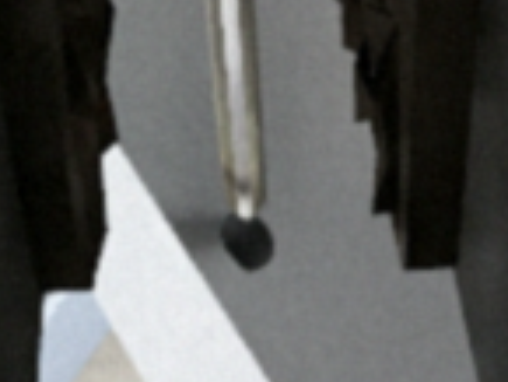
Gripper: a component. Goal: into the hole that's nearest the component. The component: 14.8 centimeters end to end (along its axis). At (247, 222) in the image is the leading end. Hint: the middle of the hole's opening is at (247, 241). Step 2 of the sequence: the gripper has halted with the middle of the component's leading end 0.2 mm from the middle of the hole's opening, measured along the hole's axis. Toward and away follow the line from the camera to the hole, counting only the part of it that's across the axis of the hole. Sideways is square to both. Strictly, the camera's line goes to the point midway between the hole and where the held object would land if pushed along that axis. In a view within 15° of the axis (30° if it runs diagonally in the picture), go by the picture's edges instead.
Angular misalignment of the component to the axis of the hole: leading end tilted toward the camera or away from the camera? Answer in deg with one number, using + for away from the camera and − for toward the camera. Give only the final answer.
+18
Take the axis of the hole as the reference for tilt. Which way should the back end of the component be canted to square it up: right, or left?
It should be canted right.
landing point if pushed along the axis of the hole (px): (247, 223)
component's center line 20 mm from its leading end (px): (238, 103)
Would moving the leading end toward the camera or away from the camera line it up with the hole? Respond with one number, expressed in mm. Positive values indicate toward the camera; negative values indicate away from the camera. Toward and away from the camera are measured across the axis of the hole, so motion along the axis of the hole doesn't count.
+1.6
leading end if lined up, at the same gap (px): (248, 240)
